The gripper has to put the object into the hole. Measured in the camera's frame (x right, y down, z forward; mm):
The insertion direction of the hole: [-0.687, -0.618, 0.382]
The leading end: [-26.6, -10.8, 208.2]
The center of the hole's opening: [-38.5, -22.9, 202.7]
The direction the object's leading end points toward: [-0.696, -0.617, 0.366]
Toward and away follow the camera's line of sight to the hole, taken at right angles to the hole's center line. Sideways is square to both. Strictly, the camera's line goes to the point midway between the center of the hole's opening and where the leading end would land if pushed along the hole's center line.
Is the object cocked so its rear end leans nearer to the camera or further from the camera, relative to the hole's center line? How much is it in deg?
1.0° further
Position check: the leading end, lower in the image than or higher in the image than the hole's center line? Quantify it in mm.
0 mm
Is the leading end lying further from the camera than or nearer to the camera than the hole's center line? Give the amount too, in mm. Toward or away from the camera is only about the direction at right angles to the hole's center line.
12 mm further
